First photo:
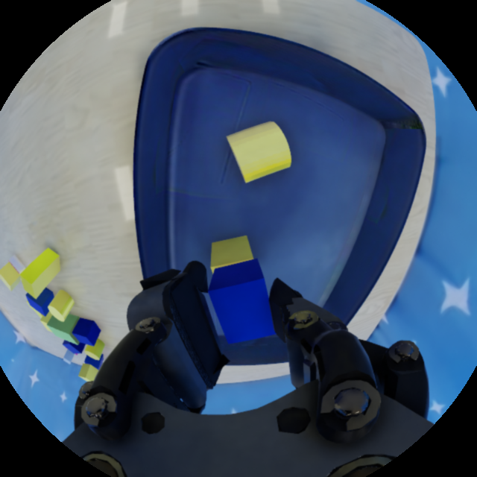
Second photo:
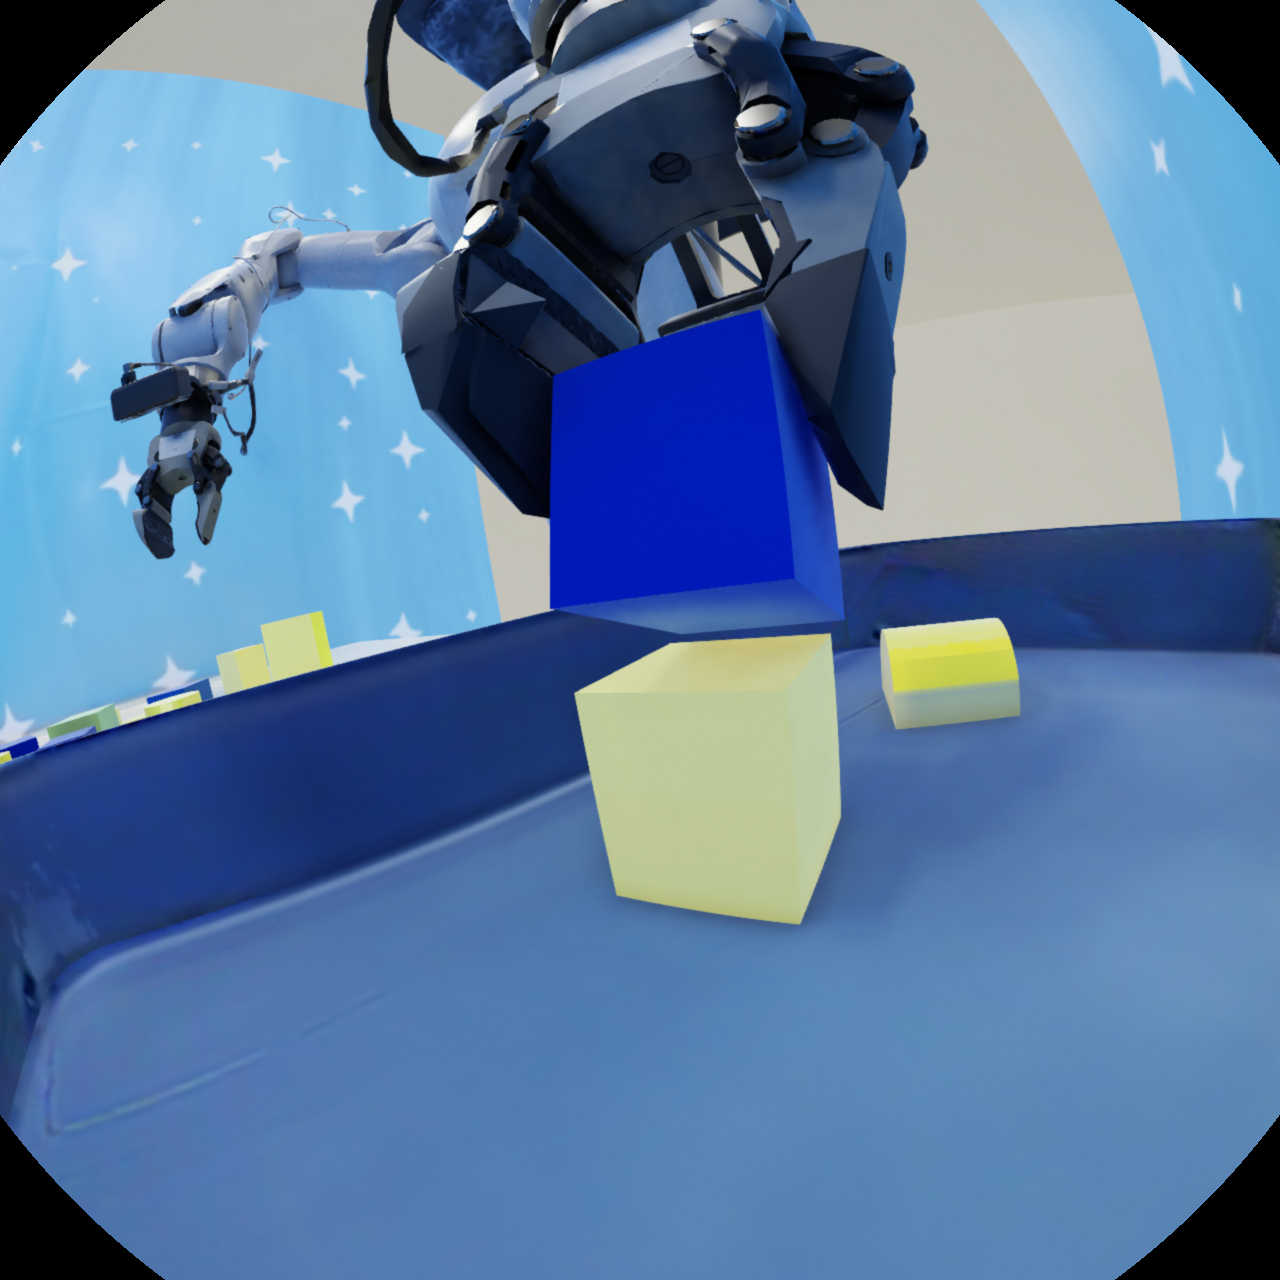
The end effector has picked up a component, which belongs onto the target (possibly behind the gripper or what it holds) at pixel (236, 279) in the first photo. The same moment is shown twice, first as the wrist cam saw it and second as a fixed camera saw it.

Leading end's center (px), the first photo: [242, 288]
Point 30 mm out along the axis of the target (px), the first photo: [240, 314]
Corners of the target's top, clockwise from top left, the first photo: [210, 267], [253, 258], [259, 290], [221, 297]
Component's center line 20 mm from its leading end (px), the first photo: [244, 304]
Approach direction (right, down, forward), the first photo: [-0.08, -0.46, 0.88]
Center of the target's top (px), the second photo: [714, 660]
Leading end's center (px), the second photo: [721, 614]
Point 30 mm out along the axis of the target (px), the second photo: [679, 441]
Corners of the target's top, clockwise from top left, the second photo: [571, 693], [670, 643], [832, 632], [786, 688]
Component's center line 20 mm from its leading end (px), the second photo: [712, 468]
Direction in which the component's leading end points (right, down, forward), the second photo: [0.03, 0.99, -0.10]
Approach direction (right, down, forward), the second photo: [0.16, 0.97, 0.16]
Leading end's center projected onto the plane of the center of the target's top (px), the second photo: [728, 664]
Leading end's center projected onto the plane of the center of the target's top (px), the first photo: [241, 281]
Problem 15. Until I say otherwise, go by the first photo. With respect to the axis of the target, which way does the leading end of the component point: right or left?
Right
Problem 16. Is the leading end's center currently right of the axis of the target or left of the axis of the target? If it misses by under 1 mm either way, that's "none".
Right
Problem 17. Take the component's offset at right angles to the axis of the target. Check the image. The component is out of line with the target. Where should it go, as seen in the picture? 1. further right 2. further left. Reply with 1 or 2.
2
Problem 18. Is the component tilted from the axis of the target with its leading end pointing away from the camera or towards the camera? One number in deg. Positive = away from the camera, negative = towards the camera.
16
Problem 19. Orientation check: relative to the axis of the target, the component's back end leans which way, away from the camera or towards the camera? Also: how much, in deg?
16 deg towards
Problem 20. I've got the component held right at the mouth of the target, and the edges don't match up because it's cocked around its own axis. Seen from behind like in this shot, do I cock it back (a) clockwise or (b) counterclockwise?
a
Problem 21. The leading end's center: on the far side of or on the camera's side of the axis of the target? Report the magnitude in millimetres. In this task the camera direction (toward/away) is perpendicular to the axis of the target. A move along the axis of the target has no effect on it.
2.4 mm to the far side
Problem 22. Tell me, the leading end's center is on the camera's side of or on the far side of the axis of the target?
Far side
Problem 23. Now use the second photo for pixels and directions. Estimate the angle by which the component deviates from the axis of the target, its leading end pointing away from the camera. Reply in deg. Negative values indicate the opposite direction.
-16
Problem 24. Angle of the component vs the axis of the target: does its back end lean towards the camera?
No
